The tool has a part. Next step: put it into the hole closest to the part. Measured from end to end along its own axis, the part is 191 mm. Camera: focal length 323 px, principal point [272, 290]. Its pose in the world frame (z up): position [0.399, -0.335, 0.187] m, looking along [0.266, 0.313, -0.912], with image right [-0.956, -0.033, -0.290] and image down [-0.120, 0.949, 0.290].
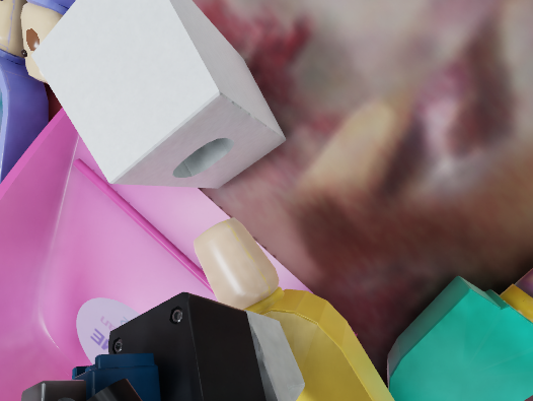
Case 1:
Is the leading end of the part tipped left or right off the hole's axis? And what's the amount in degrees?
left, 1 degree
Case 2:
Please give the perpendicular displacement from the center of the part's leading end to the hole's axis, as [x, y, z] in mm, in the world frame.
[-6.9, -4.5, -8.5]
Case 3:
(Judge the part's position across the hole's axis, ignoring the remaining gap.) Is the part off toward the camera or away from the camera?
toward the camera
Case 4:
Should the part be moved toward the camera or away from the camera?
away from the camera
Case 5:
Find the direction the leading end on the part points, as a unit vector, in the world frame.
[0.55, -0.84, 0.02]
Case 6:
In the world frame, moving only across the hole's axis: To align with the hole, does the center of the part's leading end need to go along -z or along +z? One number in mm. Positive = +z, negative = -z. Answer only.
-8.5
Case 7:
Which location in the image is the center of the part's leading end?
[212, 227]
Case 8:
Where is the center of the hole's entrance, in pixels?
[204, 159]
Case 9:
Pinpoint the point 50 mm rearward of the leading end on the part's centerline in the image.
[273, 328]
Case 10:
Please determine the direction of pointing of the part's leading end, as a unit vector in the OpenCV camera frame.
[-0.50, -0.85, -0.14]
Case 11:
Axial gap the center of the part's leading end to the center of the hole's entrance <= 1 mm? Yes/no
no
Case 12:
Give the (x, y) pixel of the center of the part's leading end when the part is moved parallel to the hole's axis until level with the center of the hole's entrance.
[179, 169]
